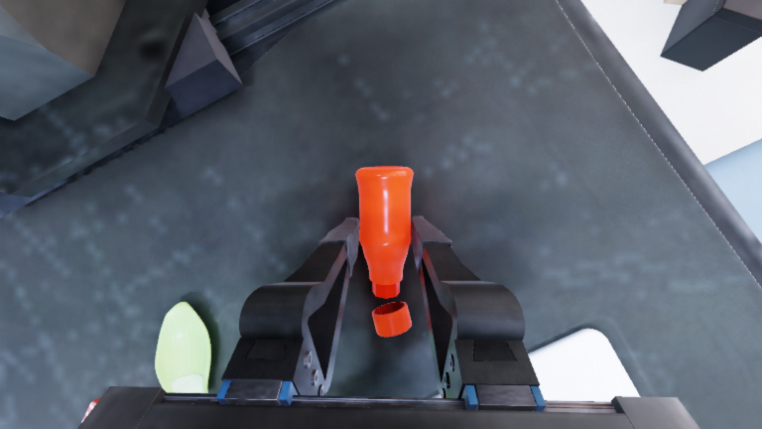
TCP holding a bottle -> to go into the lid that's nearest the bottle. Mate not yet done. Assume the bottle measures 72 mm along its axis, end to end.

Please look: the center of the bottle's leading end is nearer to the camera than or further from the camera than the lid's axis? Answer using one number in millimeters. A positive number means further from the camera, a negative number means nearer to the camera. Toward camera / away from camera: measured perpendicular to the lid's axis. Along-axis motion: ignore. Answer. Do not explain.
5.7
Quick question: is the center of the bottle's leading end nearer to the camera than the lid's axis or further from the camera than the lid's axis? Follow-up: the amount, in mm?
further, 5.7 mm
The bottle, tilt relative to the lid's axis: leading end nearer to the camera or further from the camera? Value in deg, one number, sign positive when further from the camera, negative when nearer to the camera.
15
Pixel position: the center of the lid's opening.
[389, 308]
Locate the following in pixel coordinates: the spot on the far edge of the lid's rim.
[388, 303]
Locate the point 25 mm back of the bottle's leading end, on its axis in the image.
[385, 251]
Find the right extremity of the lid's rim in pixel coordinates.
[404, 303]
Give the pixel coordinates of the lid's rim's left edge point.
[374, 312]
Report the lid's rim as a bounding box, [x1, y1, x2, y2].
[374, 302, 404, 314]
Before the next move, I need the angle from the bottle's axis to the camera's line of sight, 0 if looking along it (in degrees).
62 deg
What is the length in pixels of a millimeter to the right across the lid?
1.8
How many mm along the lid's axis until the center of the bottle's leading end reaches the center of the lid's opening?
7.8 mm
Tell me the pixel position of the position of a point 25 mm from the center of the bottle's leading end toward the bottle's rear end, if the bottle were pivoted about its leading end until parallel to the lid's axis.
[375, 250]
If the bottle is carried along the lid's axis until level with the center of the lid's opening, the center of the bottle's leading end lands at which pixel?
[389, 304]
